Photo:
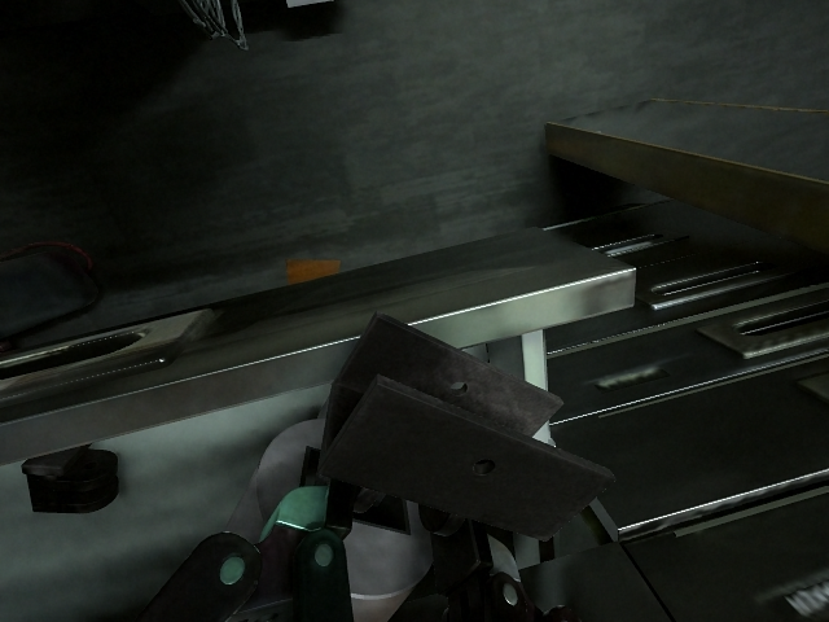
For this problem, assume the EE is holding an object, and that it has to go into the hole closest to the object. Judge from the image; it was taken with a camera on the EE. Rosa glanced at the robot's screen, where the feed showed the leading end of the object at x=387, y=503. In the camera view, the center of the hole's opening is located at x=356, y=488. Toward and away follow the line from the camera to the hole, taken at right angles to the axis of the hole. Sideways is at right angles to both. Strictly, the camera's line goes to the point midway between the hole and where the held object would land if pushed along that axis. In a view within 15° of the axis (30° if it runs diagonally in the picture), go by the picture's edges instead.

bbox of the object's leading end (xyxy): [336, 474, 434, 532]
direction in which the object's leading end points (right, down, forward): [-0.51, 0.79, 0.34]
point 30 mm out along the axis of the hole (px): x=391, y=435
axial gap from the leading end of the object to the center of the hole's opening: 19.1 mm
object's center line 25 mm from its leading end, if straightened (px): x=423, y=451
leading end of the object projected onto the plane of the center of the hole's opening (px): x=362, y=539
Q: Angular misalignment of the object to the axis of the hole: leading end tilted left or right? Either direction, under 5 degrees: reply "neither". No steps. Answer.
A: neither
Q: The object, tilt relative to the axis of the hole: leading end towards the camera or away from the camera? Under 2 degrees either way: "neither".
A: away
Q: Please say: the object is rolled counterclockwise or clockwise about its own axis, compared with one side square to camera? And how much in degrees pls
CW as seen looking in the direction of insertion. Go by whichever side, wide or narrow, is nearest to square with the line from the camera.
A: 36 degrees counterclockwise
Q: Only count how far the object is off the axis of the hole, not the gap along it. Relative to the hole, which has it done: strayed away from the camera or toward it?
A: toward
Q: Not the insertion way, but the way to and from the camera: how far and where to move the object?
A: 16.8 mm farther from the camera
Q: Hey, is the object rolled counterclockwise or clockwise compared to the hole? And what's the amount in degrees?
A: 1 degree clockwise
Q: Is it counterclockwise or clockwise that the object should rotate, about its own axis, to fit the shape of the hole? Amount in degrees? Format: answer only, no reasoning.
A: 1 degree counterclockwise
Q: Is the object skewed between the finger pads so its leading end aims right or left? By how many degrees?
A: 1 degree left
